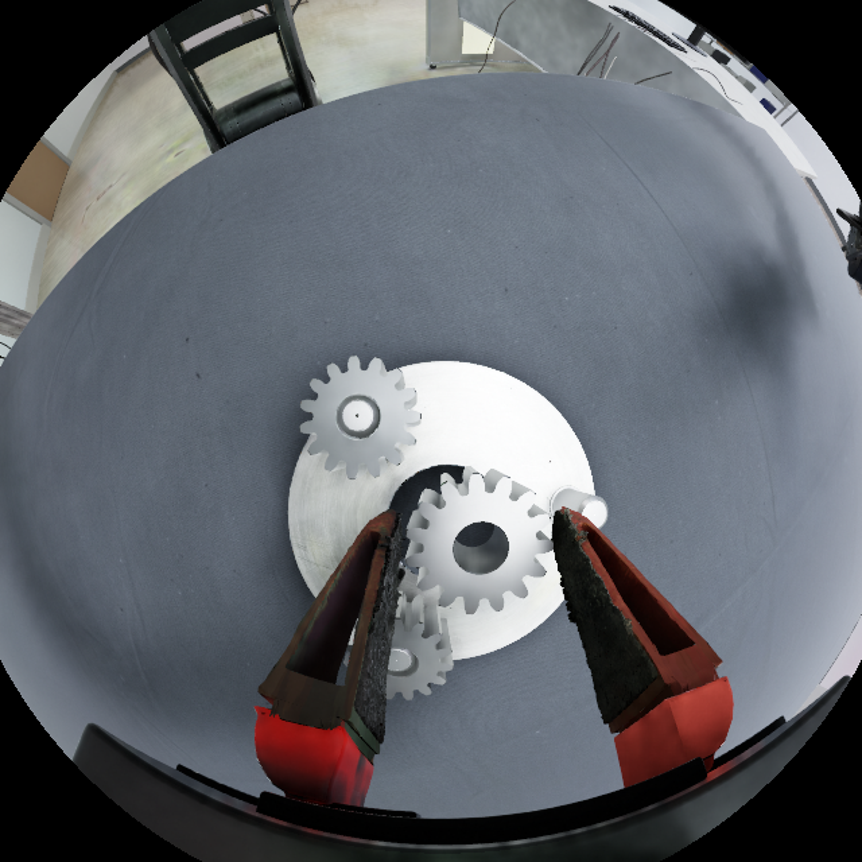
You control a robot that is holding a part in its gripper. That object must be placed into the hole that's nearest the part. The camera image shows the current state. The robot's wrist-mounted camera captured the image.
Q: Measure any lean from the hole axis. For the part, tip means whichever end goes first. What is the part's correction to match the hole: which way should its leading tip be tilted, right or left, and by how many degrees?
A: Left, 4 degrees
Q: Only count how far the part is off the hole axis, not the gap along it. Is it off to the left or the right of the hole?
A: right
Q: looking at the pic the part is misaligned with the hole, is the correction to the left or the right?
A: to the left
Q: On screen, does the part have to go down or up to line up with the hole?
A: Down
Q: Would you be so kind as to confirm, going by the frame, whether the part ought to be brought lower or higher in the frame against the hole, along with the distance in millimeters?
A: Lower, 5.1 mm
